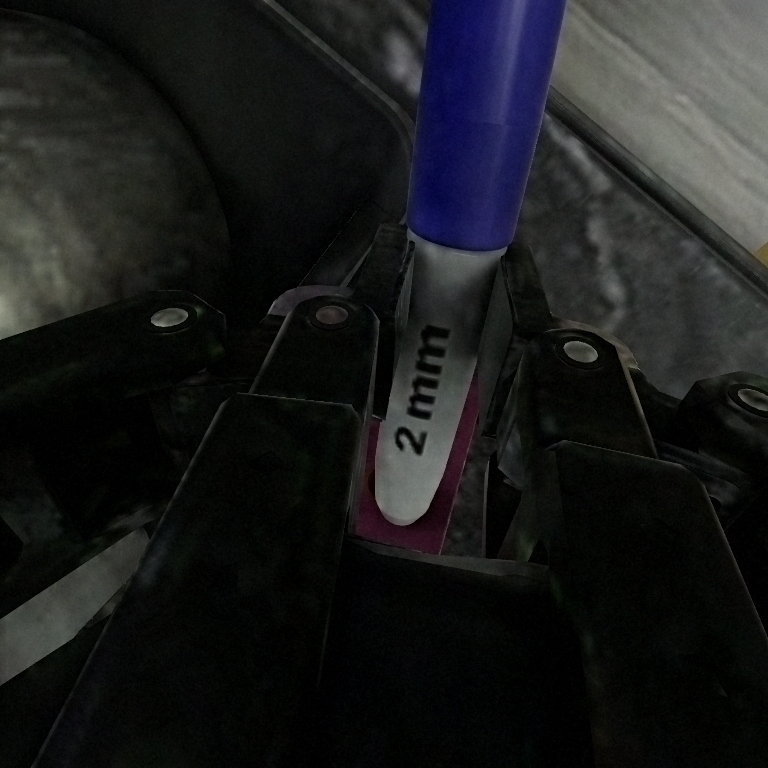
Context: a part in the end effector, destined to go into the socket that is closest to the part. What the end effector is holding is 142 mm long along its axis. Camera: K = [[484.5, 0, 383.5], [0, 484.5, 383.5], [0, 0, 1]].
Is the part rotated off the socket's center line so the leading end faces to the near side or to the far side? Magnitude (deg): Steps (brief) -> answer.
If it were straight, the part would be seen about 44° from end-on
It's seen about 40° from end-on
Its rear end leans 44 - 40 = 4° to the near side, so its leading end points to the far side
So: far side, 4 degrees
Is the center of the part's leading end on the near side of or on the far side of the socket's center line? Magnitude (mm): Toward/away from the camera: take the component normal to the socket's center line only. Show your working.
Leading end at (399, 511), socket at (401, 485)
Gap along the axis ≈ 1.0 mm
Pushed straight in, it lands at (399, 514)
Its miss has a component of 29.1 px to the near side
Scale that way ≈ 2.36 px/mm
Offset = 29.1 / 2.36 = 12.3 mm
So: near side, 12.3 mm
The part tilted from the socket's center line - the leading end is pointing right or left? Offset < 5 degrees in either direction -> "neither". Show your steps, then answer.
Leading end at (399, 511)
50 mm back along its center line: (426, 372)
If it were straight, that would be at (425, 362)
The difference has a component of 2.5 px right
At about 4.29 px/mm, that's 2.5 / 4.29 = 0.6 mm
Its rear end leans asin(0.6 / 50) = 1° that way, so its leading end points left
So: neither
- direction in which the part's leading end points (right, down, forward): [-0.11, 0.80, 0.59]
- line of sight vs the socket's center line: 47 degrees
